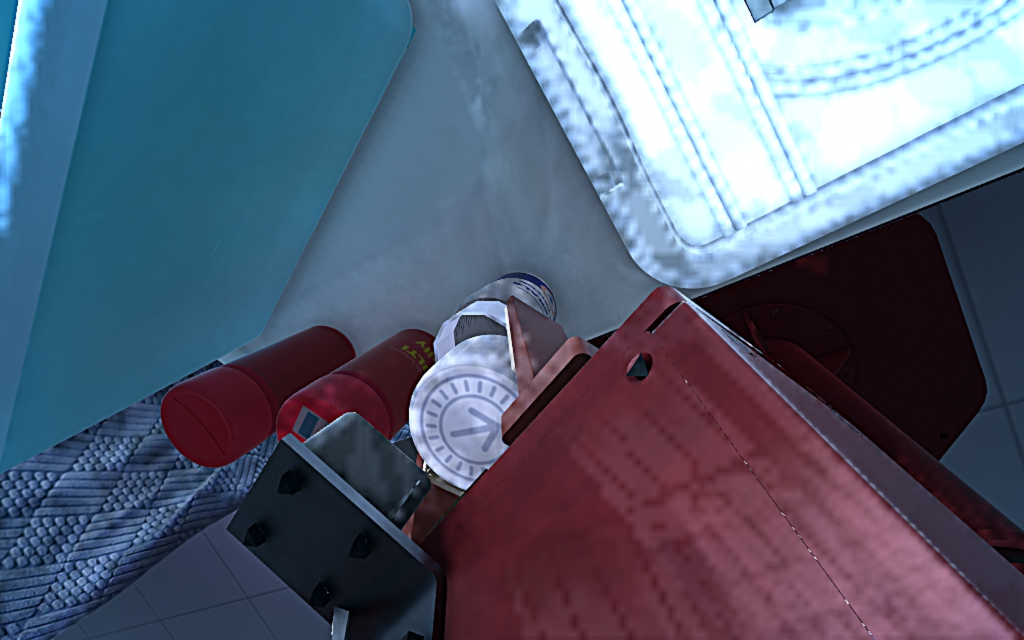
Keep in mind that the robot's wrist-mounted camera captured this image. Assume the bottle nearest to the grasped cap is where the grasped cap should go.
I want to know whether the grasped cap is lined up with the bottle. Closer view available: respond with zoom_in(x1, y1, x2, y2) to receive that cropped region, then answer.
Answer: zoom_in(350, 200, 680, 530)
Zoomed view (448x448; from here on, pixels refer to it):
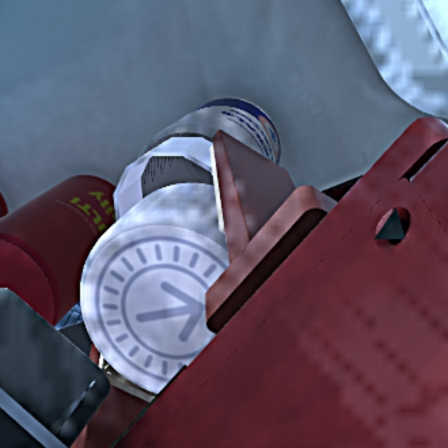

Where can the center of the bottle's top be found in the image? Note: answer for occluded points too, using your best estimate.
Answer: (172, 211)

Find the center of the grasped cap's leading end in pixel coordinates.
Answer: (199, 267)

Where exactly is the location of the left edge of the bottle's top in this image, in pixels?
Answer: (113, 206)

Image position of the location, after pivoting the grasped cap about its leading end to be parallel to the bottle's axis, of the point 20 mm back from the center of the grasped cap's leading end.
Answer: (175, 306)

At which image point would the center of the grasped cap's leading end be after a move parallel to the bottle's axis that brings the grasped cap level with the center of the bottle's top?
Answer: (226, 224)

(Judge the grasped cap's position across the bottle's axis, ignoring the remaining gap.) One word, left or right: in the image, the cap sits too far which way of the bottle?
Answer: right

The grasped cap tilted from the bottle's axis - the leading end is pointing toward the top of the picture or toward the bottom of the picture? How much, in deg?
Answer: Down, 1°

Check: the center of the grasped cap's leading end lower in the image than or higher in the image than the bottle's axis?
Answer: Lower
